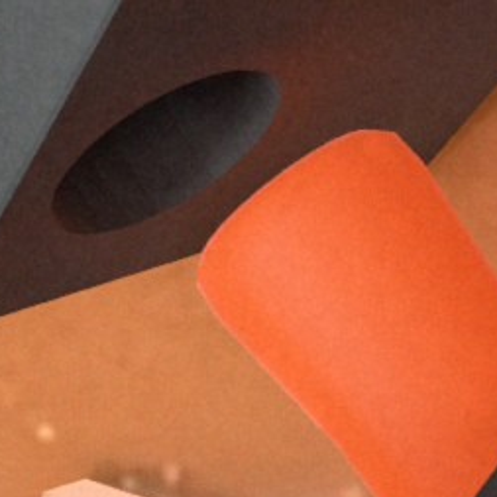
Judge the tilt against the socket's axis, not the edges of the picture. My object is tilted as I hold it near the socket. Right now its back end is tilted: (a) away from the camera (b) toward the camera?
a

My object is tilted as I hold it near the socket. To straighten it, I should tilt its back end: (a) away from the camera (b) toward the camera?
b

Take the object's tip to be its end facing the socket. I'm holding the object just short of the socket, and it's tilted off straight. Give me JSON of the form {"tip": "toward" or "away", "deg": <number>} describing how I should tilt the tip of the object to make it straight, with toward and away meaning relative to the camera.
{"tip": "away", "deg": 6.3}

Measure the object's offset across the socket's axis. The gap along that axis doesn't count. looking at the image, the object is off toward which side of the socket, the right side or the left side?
the right side

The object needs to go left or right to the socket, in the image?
Left

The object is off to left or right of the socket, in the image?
Right

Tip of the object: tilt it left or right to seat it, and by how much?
Right by 3.8°

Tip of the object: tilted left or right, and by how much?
Left by 3.8°
